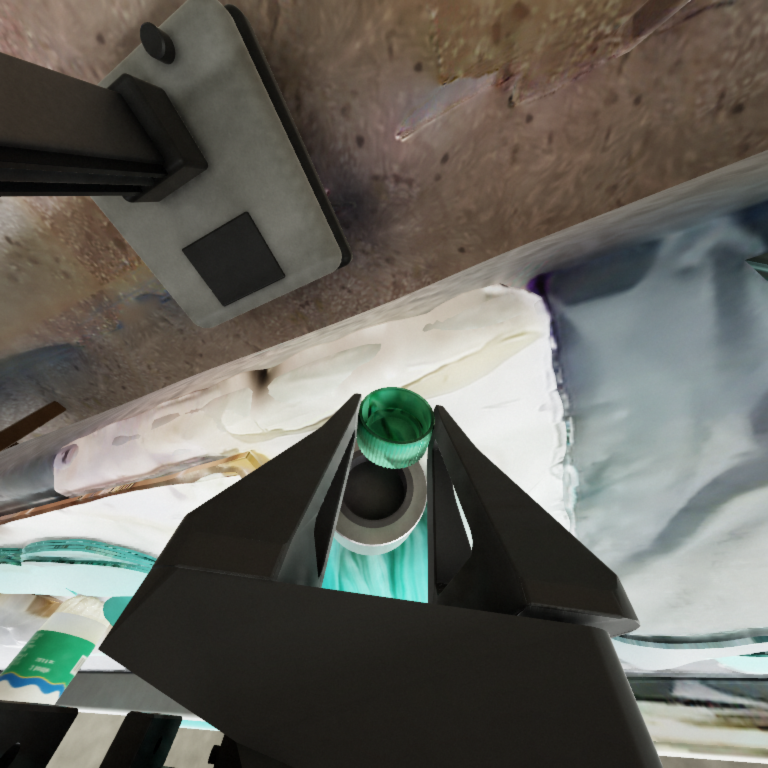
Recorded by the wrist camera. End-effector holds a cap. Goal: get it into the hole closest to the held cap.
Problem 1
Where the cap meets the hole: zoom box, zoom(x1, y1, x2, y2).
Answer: zoom(300, 390, 480, 570)
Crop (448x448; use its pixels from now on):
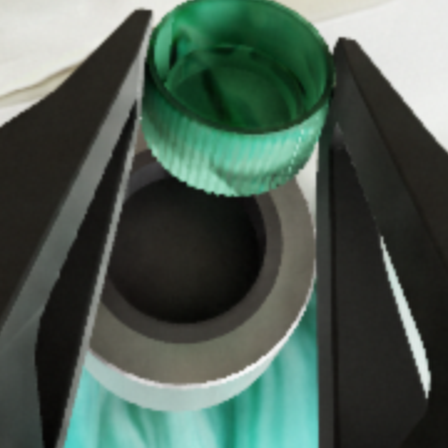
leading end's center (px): (228, 120)
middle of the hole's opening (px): (183, 234)
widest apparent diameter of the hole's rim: 167 px
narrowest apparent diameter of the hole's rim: 165 px
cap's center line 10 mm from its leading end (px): (236, 84)
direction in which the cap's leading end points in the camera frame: [-0.11, 0.74, 0.67]
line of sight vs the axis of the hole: 19°
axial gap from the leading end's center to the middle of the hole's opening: 28.3 mm
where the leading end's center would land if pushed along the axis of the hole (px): (215, 184)

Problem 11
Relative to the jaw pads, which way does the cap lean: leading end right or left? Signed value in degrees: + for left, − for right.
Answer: 0

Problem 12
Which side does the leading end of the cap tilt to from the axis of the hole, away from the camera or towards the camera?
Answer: towards

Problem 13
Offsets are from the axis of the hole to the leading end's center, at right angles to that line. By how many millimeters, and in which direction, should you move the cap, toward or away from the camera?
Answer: 11.4 mm toward the camera

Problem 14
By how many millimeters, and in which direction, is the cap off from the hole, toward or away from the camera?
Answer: 11.4 mm away from the camera

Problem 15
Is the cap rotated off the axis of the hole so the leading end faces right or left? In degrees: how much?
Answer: 0°
